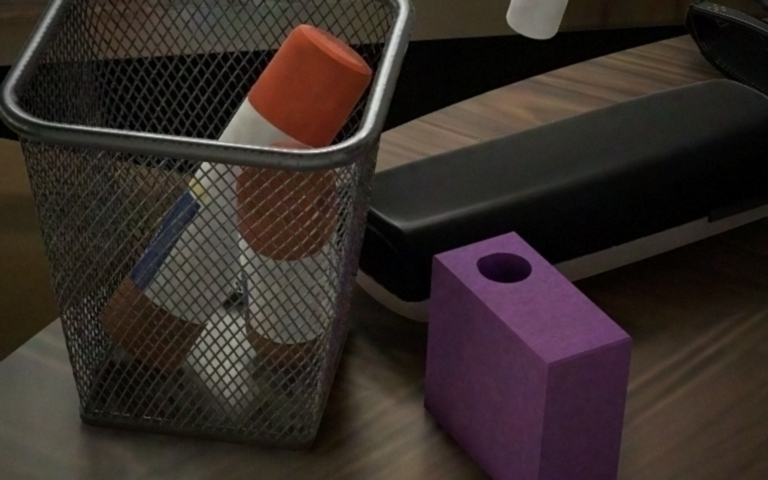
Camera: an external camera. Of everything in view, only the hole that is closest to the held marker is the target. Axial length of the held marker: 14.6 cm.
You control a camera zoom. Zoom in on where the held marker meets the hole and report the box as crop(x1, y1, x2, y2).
crop(290, 0, 710, 420)
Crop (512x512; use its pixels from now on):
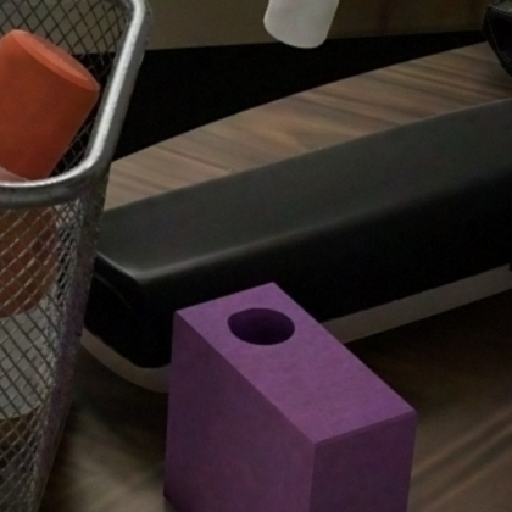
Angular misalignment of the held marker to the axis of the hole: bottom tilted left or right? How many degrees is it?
13° left
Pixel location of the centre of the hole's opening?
[260, 326]
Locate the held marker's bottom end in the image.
[293, 32]
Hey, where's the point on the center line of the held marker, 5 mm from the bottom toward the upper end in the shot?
[300, 12]
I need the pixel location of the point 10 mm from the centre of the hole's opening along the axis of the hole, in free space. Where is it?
[263, 289]
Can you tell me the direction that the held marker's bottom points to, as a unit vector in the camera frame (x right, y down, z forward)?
[-0.25, 0.79, 0.55]
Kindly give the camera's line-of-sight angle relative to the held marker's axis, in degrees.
62
